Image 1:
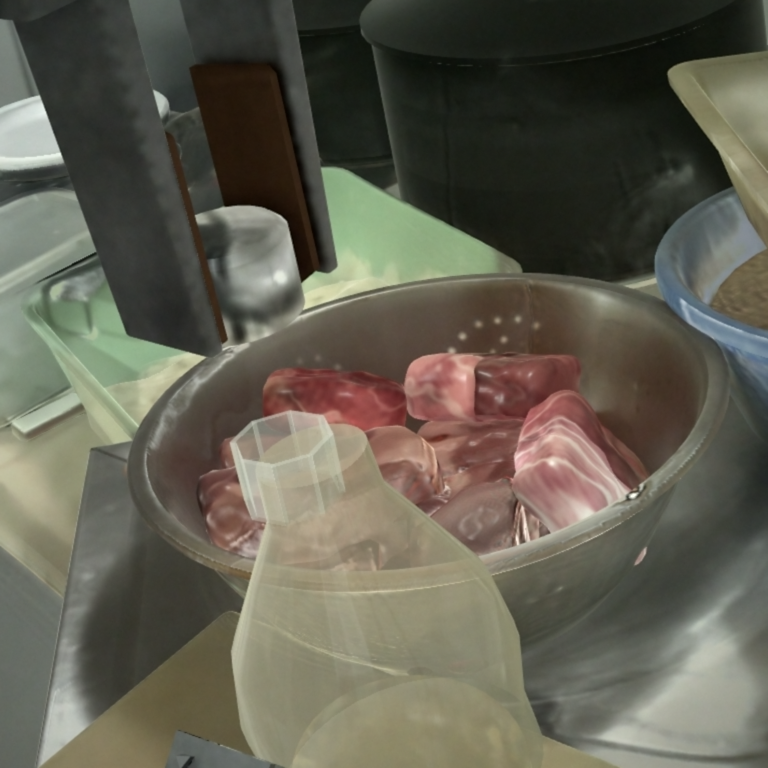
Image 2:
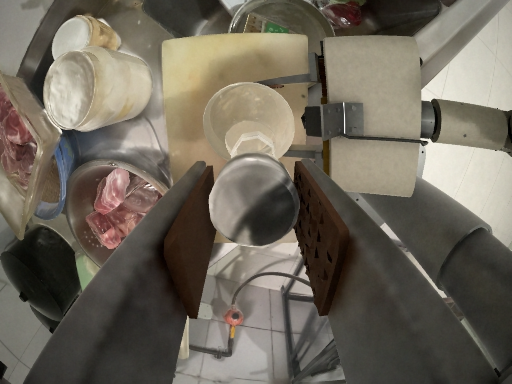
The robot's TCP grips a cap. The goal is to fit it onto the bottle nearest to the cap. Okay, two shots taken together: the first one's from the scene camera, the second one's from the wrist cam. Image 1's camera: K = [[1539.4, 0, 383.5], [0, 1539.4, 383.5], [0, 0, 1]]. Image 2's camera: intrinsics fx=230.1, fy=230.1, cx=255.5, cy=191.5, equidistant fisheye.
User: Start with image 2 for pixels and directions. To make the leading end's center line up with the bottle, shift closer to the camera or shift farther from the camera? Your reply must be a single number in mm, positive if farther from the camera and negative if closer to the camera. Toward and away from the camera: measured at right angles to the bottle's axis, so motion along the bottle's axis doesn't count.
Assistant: -3.4

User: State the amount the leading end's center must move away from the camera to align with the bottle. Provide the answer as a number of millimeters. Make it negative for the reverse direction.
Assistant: -3.4
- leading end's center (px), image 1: x=239, y=312
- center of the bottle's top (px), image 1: x=280, y=437
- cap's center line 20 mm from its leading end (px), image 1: x=218, y=232
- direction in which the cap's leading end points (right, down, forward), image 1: [0.18, 0.85, 0.50]
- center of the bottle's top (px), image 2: x=253, y=158
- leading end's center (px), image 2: x=253, y=188
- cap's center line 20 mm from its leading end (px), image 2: x=254, y=212
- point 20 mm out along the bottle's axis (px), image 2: x=253, y=170
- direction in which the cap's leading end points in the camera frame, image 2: [-0.01, -0.40, 0.92]
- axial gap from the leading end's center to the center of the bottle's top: 32.7 mm
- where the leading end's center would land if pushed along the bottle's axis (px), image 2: x=254, y=164
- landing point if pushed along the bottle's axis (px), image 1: x=268, y=435
